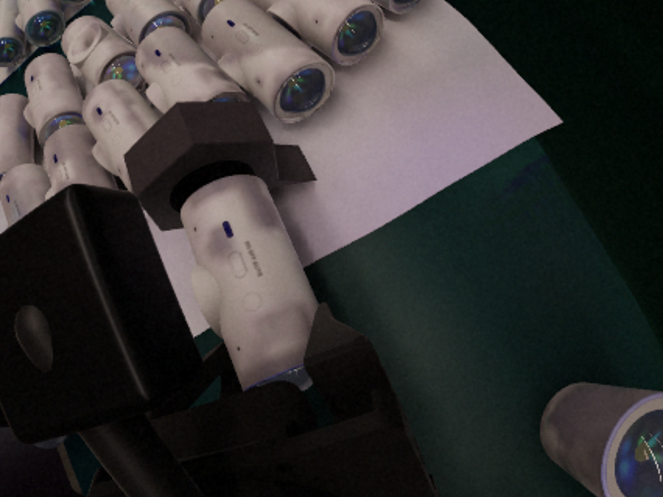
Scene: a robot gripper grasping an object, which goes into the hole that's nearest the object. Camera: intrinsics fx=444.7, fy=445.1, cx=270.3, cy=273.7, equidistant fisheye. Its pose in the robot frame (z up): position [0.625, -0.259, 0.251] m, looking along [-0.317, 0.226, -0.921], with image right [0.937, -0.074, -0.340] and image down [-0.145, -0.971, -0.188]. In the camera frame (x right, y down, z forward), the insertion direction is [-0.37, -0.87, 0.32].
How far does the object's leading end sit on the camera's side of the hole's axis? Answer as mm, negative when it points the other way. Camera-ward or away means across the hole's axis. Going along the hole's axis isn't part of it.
2.7

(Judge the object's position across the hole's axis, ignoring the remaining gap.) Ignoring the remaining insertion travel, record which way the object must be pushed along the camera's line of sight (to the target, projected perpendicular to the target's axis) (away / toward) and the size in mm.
Away, 2.7 mm

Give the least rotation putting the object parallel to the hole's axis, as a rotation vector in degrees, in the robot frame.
[-1, 0, 1]
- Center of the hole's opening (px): [212, 189]
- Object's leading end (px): [223, 201]
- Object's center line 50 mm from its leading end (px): [256, 286]
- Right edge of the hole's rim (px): [254, 172]
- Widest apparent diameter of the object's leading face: 90 px
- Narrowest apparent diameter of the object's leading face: 43 px
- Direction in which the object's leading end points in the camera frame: [-0.36, -0.88, 0.30]
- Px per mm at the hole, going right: 1.8
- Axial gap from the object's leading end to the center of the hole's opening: 10.7 mm
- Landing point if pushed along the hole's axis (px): [216, 185]
